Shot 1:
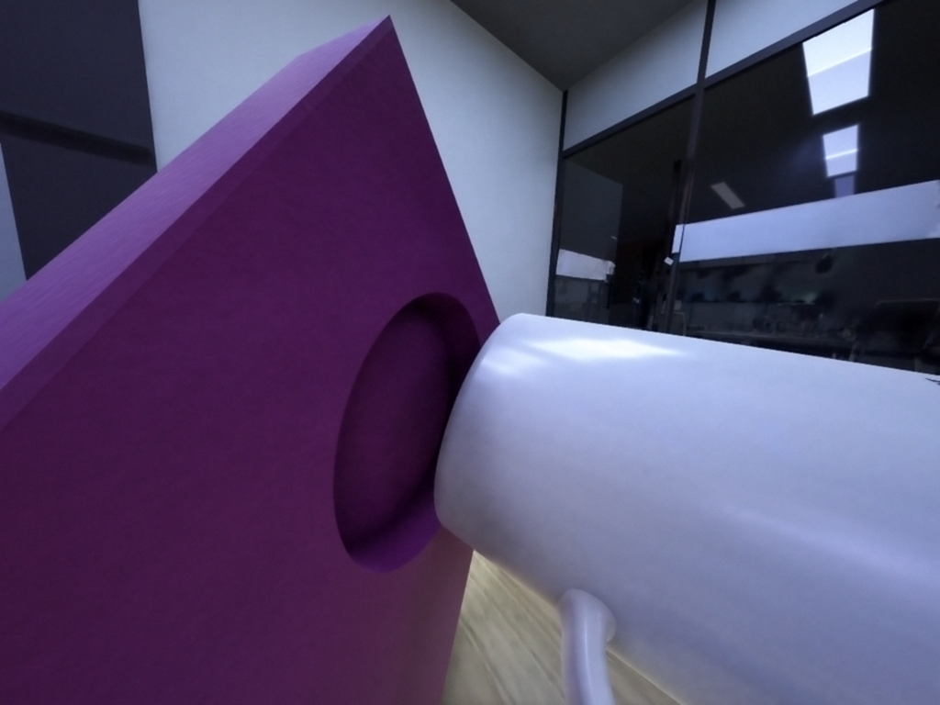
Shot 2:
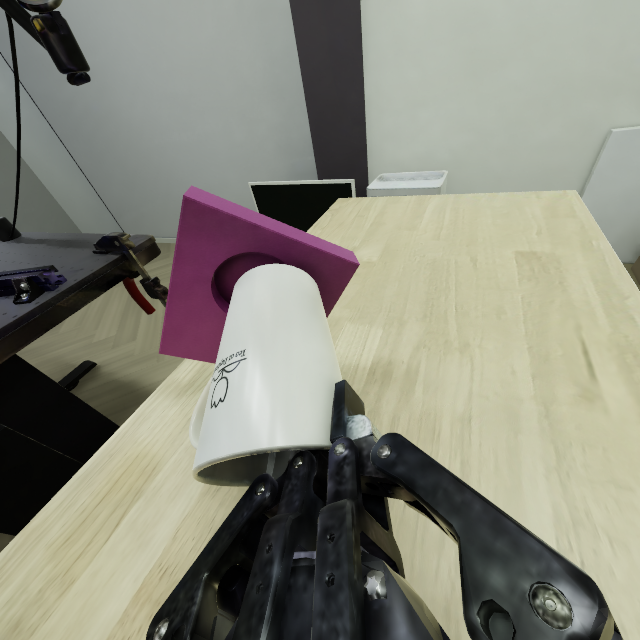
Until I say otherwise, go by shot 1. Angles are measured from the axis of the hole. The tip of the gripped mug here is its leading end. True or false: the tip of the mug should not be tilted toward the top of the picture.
True

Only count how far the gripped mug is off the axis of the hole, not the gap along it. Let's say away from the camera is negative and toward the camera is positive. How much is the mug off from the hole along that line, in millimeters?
-17.1 mm

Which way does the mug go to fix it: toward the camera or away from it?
Toward the camera, 17.1 mm.

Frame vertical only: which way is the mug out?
Toward the top

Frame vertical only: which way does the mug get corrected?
Toward the bottom
